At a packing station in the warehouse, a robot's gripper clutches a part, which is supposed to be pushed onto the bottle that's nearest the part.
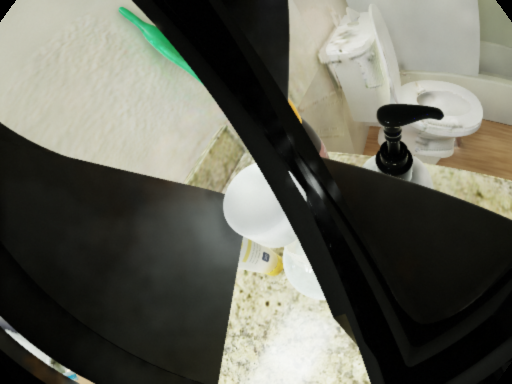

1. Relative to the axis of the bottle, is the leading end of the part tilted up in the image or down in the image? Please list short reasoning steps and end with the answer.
Leading end at (277, 213)
10 mm back along its center line: (266, 204)
If it were straight, that would be at (265, 202)
The difference has a component of 2.6 px down in the image
At about 2.26 px/mm, that's 2.6 / 2.26 = 1.2 mm
Its rear end leans asin(1.2 / 10) = 7° that way, so its leading end points up in the image
=> Up
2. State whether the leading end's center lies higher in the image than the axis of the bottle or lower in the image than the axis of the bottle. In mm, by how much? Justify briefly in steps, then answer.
Leading end at (277, 213), bottle at (301, 237)
Gap along the axis ≈ 31.0 mm
Pushed straight on, it lands at (302, 237)
Its miss has a component of 0.9 px down in the image
Scale that way ≈ 1.73 px/mm
Offset = 0.9 / 1.73 = 0.5 mm
=> Lower, 0.5 mm
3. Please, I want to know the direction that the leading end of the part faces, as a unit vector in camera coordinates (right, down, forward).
[0.47, 0.41, 0.78]
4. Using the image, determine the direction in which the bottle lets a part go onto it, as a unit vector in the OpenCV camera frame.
[0.51, 0.50, 0.70]
